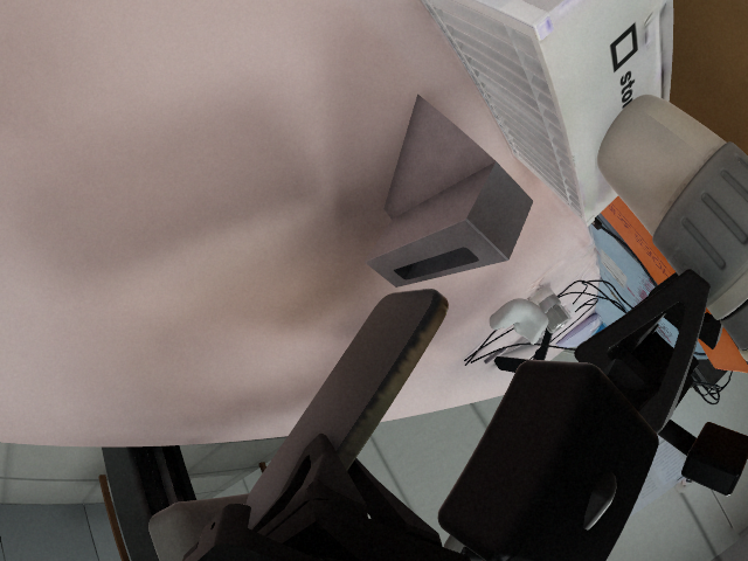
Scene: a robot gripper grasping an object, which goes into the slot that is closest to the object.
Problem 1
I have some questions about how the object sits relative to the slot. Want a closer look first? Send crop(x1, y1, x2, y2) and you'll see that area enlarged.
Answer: crop(260, 170, 600, 510)
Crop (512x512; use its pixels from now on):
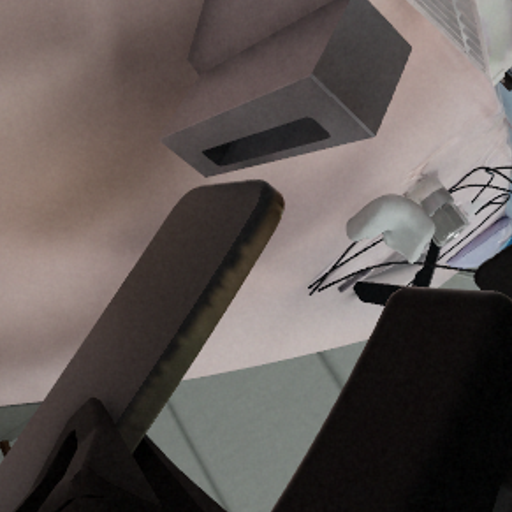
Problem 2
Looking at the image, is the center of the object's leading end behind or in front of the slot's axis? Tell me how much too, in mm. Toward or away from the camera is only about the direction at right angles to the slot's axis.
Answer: 0.6 mm behind
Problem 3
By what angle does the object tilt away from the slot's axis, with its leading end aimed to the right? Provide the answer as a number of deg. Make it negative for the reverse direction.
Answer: 2
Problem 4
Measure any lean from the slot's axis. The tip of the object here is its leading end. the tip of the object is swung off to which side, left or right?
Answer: right
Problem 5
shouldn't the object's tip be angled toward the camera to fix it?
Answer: no
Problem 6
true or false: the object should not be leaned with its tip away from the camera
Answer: false
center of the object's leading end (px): [235, 187]
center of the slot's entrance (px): [258, 145]
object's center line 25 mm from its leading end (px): [200, 243]
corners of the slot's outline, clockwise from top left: [200, 151], [310, 115], [333, 137], [219, 167]
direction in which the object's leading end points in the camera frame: [0.54, -0.80, 0.27]
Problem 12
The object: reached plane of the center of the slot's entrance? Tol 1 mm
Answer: no
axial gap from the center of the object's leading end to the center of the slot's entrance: 20.0 mm
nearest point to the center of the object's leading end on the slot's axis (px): [234, 186]
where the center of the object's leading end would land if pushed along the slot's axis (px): [258, 146]
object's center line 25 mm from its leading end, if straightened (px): [203, 243]
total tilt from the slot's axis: 5°
